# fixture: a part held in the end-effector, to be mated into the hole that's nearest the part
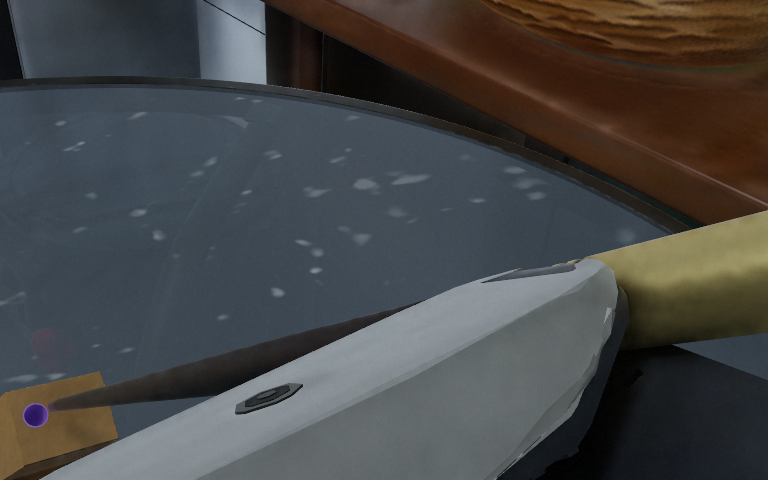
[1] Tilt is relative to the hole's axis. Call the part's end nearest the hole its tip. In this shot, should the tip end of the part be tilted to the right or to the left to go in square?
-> It should be tilted to the left.
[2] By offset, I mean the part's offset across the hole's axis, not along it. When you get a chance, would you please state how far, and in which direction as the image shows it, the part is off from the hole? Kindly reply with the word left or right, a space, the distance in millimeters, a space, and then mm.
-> right 3 mm
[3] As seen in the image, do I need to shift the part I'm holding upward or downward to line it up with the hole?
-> downward
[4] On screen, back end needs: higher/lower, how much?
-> Higher, 12.4°
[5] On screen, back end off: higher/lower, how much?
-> Lower, 12.4°
